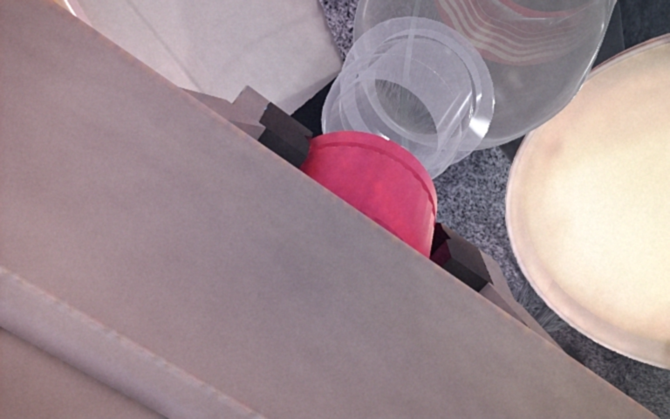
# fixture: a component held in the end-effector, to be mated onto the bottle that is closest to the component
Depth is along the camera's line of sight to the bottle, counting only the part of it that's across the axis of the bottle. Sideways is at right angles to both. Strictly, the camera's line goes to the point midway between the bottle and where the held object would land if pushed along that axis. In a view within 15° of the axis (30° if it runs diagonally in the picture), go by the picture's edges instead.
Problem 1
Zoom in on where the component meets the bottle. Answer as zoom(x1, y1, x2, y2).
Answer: zoom(240, 0, 630, 390)
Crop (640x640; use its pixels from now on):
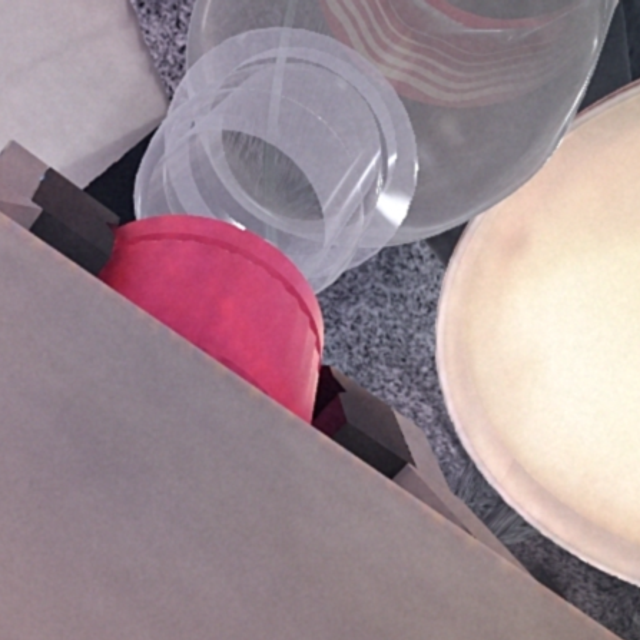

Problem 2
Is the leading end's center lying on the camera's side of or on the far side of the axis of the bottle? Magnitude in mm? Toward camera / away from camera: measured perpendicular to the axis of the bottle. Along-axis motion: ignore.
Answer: 12.6 mm to the far side

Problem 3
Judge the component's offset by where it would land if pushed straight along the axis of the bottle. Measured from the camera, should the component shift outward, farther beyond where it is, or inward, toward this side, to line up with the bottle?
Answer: Inward

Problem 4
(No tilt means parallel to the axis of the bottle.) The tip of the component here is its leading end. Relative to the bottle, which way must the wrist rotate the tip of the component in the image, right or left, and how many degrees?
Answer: Right, 13 degrees

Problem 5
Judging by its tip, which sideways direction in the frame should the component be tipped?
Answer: Right
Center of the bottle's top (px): (232, 220)
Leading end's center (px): (191, 329)
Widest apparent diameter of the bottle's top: 226 px
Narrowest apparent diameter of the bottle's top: 188 px
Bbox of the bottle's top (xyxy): [133, 112, 342, 318]
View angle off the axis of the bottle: 34°
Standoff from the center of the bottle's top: 4.4 mm
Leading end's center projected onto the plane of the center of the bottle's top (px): (205, 310)
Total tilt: 14°
